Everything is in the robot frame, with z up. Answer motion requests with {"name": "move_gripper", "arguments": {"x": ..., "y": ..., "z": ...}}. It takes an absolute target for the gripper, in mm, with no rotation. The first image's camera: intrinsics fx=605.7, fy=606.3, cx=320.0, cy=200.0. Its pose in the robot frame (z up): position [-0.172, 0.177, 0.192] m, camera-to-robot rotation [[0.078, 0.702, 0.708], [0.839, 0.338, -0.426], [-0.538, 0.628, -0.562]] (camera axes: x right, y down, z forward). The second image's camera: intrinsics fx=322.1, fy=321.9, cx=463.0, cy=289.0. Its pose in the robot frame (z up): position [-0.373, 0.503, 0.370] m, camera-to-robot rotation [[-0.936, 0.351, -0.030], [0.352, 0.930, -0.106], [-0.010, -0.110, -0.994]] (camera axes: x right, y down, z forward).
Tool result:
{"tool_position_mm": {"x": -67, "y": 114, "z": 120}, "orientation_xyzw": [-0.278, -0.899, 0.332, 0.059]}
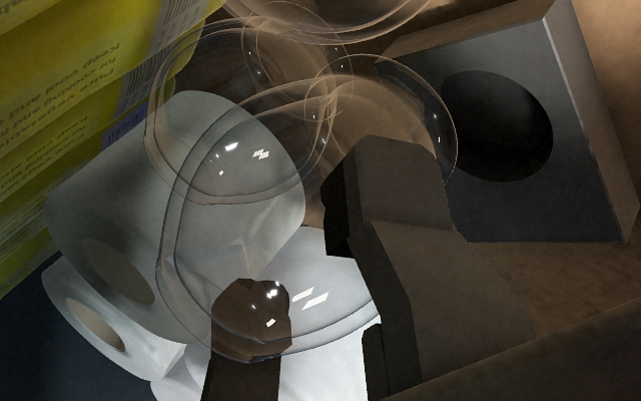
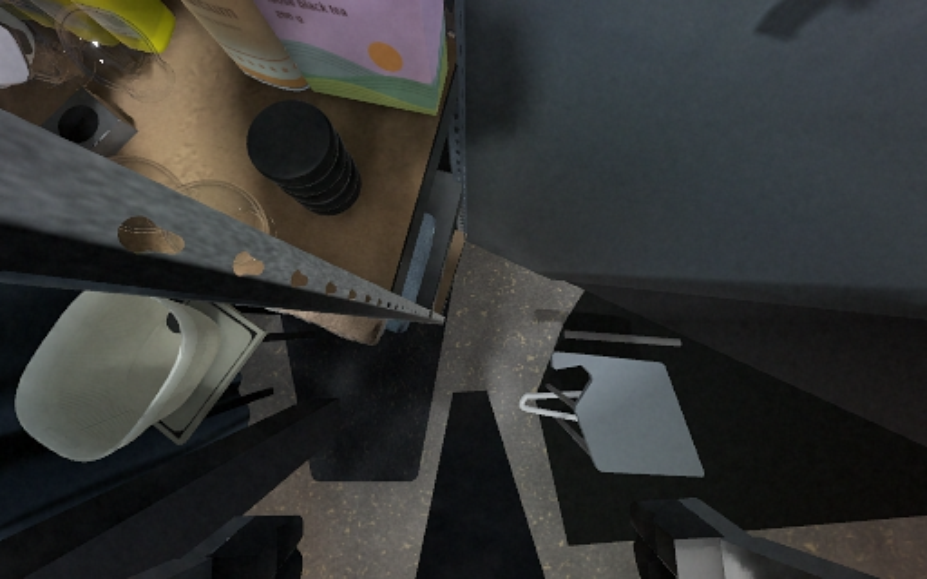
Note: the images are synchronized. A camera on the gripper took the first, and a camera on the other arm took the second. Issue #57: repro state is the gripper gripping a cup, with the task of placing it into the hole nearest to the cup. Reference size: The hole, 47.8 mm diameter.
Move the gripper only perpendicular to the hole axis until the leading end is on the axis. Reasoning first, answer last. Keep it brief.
Now at {"x": -67, "y": 114, "z": 120}
Move by {"x": 33, "y": 13, "z": 0}
x: -67 + 33 = -34
y: 114 + 13 = 127
z: 120 + 0 = 120
So: {"name": "move_gripper", "arguments": {"x": -34, "y": 127, "z": 120}}
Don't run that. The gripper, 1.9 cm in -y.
{"name": "move_gripper", "arguments": {"x": -67, "y": 95, "z": 120}}
